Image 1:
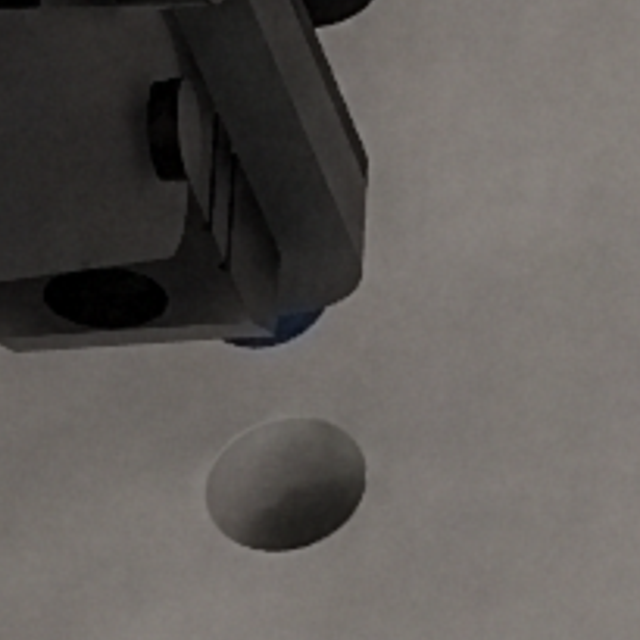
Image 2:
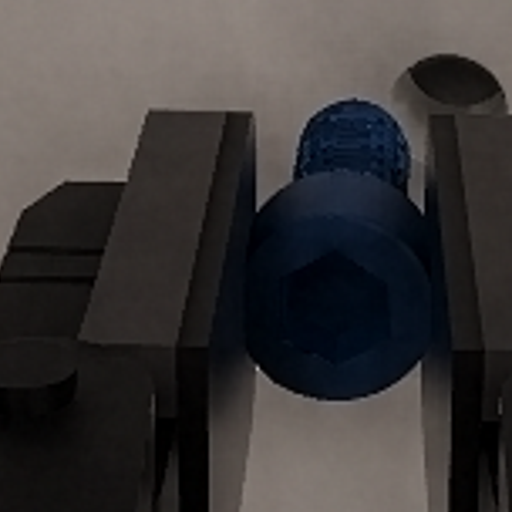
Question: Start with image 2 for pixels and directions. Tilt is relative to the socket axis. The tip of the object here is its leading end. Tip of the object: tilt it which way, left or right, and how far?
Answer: 4° to the right

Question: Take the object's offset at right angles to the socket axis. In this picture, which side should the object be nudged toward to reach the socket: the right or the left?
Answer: It should be nudged toward the right.
